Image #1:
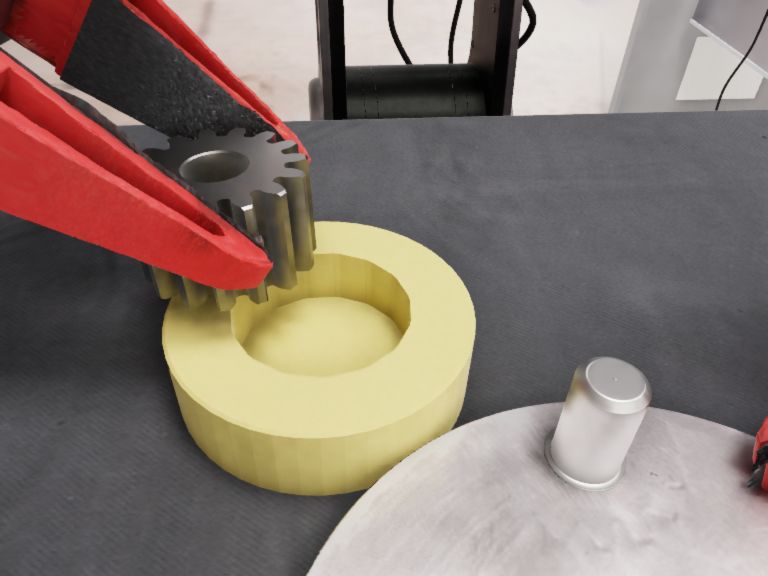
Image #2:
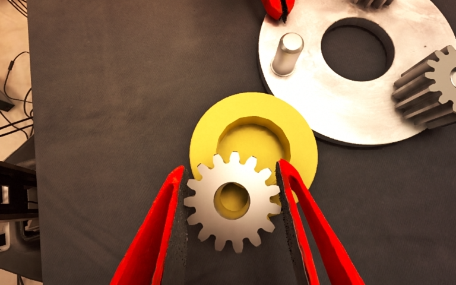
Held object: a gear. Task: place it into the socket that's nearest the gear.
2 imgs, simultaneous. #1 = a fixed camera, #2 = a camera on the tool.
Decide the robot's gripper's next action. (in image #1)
Tilt the gear's rear end 3° nearer to the camera, pivoting on its lower end. Shift the gear 20.0 mm to the right and 18.7 mm nearer to the camera. Then guide it straight in.
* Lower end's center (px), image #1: [232, 258]
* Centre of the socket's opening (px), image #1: [321, 308]
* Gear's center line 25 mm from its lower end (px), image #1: [215, 169]
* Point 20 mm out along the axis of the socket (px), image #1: [318, 241]
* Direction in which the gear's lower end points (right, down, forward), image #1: [0.01, 0.79, 0.62]
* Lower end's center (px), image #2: [234, 196]
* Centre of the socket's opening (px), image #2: [253, 151]
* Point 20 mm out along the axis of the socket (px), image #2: [256, 144]
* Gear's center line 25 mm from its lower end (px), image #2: [231, 200]
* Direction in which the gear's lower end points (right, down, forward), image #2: [0.07, 0.17, 0.98]
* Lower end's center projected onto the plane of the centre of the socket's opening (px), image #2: [234, 196]
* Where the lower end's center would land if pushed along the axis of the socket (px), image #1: [234, 268]

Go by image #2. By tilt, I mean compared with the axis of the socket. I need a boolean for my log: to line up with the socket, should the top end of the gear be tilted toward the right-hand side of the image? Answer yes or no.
yes

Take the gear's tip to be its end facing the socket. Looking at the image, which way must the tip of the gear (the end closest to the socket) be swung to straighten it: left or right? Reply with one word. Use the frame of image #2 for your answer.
left
